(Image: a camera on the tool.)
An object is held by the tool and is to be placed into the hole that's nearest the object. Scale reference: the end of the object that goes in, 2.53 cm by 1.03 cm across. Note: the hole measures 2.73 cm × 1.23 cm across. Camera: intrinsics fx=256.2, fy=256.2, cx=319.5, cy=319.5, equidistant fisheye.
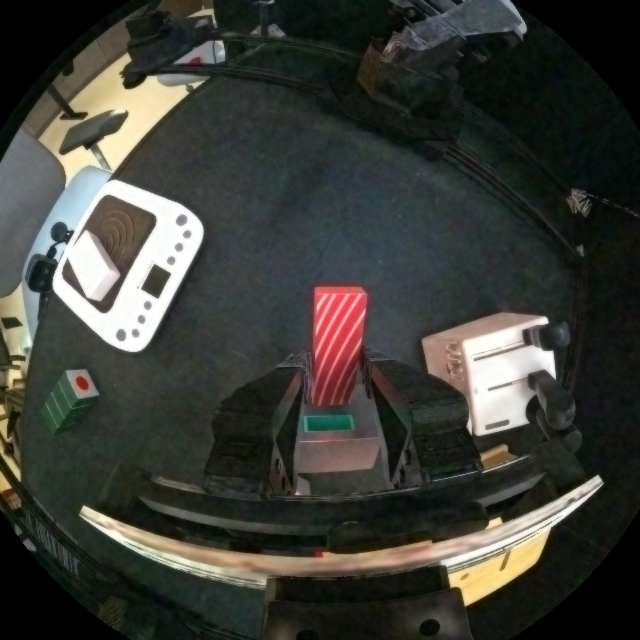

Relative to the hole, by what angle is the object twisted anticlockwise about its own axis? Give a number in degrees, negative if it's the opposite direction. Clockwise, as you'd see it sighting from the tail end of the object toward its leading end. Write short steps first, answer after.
Across its leading end, its midline runs from (312, 401) to (350, 398)
Matched to the hole, that would run from (311, 400) to (350, 399)
So it's rolled about 2° anticlockwise
So: +2

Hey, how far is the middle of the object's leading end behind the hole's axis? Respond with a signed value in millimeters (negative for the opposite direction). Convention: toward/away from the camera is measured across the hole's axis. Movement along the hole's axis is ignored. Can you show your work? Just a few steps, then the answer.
Leading end at (331, 399), hole at (328, 423)
Gap along the axis ≈ 8.7 mm
Pushed straight in, it lands at (330, 409)
Its miss has a component of 14.1 px away from the viewer
Scale that way ≈ 1.08 px/mm
Offset = 14.1 / 1.08 = 13.1 mm
So: +13.1

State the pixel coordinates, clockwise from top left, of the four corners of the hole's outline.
(306, 417), (348, 415), (351, 429), (307, 431)

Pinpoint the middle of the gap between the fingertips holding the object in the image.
(335, 353)
